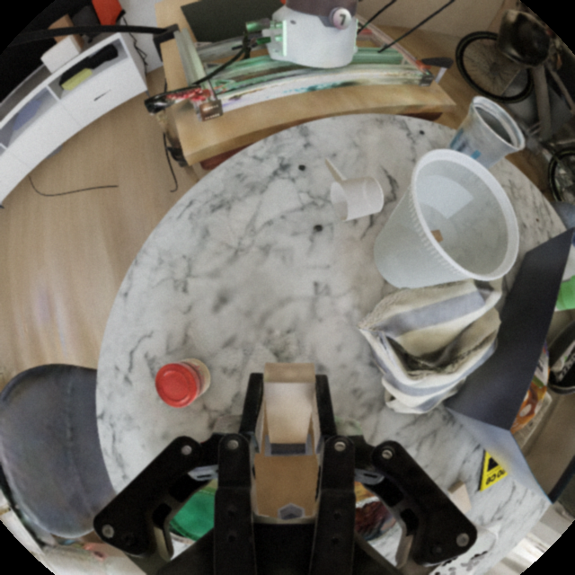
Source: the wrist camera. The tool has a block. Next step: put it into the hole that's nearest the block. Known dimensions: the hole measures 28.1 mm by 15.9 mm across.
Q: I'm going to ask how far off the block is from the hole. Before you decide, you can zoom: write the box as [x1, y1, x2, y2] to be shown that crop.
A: [230, 300, 390, 460]
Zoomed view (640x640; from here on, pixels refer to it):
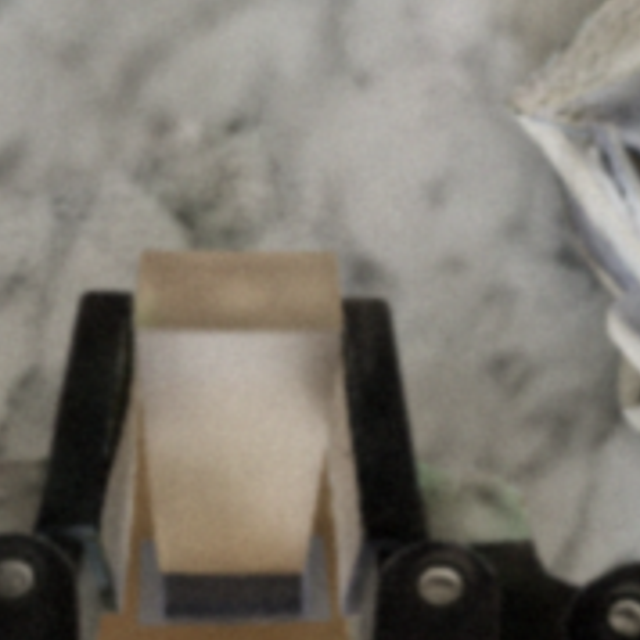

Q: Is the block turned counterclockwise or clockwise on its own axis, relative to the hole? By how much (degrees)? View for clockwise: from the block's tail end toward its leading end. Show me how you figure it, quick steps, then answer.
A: Across its leading end, its midline runs from (160, 541) to (302, 541)
Matched to the hole, that would run from (160, 543) to (302, 539)
So it's rolled about 2° clockwise
=> clockwise, 2°

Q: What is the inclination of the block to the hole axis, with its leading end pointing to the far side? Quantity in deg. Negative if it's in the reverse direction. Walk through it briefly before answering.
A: If it were straight, the block would be seen about 32° from end-on
It's seen about 25° from end-on
Its tail end leans 32 - 25 = 7° to the near side, so its leading end points to the far side
=> +7

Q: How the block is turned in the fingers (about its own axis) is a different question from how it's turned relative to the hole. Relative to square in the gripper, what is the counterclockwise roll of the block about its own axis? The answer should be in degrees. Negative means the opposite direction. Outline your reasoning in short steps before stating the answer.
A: Across its leading end, its midline runs from (160, 541) to (302, 541)
Square in the fingers, that would run from (160, 539) to (302, 542)
So it's rolled about 1° counterclockwise
=> +1
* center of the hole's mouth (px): (233, 581)
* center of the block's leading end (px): (231, 542)
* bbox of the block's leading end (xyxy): [159, 509, 304, 574]
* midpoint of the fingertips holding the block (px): (237, 339)
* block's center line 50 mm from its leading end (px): (235, 398)
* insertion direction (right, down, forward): [0.01, 0.91, 0.41]
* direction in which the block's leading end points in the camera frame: [-0.01, 0.85, 0.53]
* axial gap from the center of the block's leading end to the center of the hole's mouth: 10.0 mm
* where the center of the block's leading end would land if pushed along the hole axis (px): (232, 569)
